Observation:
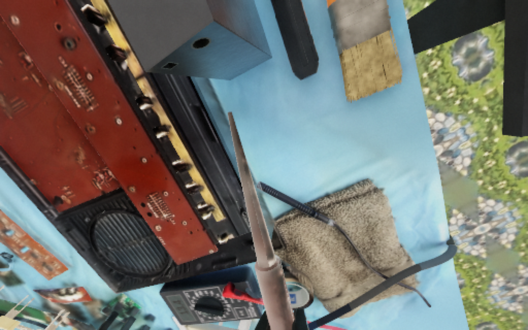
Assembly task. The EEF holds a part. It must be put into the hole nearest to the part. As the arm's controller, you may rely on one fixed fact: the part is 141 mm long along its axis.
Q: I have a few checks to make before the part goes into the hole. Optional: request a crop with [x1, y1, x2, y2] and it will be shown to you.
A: [120, 0, 300, 180]
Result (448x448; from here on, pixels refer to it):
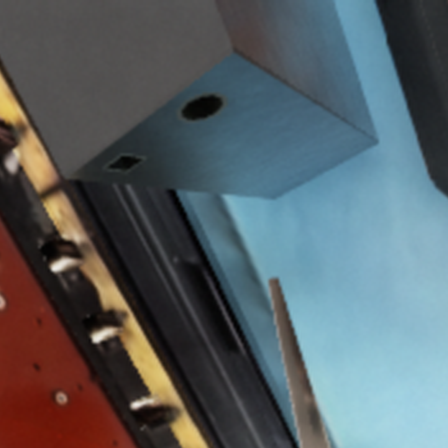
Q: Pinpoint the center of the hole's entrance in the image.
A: [202, 108]
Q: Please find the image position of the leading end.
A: [273, 279]
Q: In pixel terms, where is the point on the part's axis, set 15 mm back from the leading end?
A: [294, 362]
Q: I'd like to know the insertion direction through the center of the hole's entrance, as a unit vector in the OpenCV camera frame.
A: [-0.36, -0.89, -0.27]
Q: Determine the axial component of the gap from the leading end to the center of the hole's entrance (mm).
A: 28 mm
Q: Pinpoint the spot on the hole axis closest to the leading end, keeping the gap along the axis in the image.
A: [274, 279]
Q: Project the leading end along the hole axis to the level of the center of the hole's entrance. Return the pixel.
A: [198, 103]
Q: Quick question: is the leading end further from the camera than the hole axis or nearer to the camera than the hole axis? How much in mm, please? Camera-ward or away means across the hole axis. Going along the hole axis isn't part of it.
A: Nearer, 2 mm
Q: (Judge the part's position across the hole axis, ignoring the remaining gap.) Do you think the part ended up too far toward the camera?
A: Yes
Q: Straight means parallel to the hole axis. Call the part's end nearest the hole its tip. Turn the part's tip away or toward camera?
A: toward
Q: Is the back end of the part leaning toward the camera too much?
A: Yes
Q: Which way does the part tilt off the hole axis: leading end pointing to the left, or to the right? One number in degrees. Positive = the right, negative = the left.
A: +9.0
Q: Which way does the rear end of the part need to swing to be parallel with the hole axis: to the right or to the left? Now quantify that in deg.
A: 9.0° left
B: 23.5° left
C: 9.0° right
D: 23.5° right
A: C
